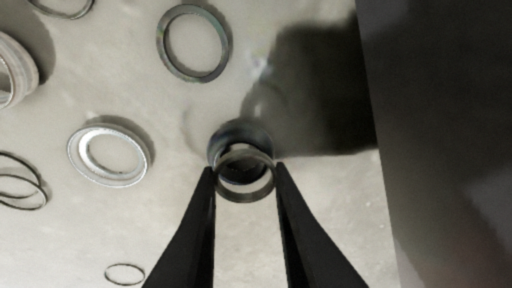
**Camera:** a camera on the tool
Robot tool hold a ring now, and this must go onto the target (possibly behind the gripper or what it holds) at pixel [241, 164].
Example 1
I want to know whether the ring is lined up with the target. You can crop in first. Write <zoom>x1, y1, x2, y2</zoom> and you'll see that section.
<zoom>190, 110, 310, 230</zoom>
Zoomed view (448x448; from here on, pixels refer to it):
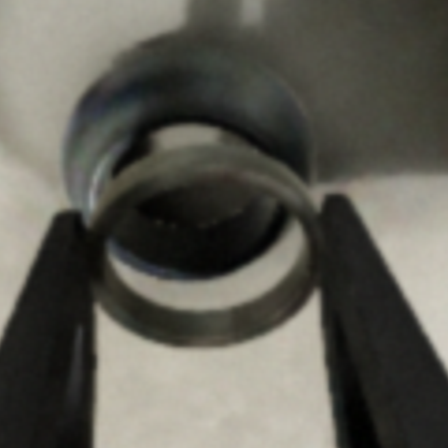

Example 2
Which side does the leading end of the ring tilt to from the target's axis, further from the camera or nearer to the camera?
Nearer

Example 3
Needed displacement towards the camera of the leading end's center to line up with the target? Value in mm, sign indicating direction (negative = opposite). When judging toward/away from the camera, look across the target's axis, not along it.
-3.6
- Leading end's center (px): [205, 239]
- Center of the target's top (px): [190, 203]
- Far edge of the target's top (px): [194, 286]
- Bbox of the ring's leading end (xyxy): [87, 142, 319, 321]
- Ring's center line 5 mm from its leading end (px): [206, 261]
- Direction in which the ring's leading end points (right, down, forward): [-0.09, -0.52, 0.85]
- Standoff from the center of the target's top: 15.5 mm
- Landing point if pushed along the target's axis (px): [202, 184]
